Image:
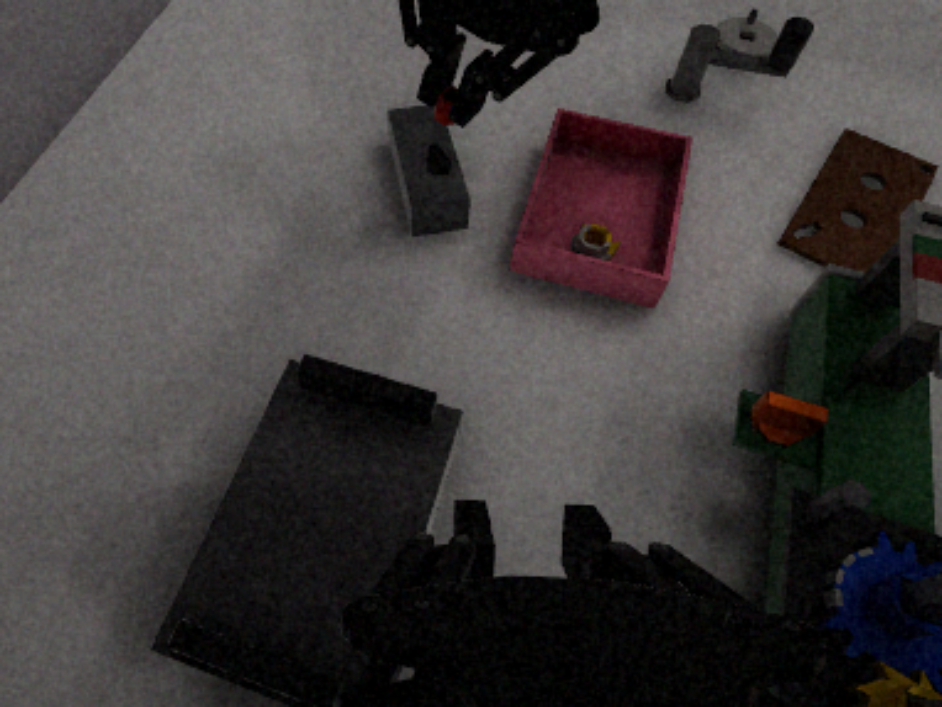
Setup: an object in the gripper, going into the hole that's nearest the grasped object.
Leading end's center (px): x=444, y=108
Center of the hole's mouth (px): x=437, y=159
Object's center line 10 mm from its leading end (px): x=447, y=94
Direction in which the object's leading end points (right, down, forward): [-0.13, 0.44, 0.89]
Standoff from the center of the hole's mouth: 33 mm
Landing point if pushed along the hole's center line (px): x=442, y=156
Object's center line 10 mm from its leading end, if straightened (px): x=444, y=92
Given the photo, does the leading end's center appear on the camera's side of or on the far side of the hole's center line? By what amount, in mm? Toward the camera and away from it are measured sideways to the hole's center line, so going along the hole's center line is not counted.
Far side, 2 mm
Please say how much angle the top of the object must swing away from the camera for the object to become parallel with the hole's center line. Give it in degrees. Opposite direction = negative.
6
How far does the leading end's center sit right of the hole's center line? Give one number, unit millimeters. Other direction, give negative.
3
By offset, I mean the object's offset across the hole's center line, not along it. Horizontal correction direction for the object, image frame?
left
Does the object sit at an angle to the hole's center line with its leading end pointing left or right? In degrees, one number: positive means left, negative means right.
8
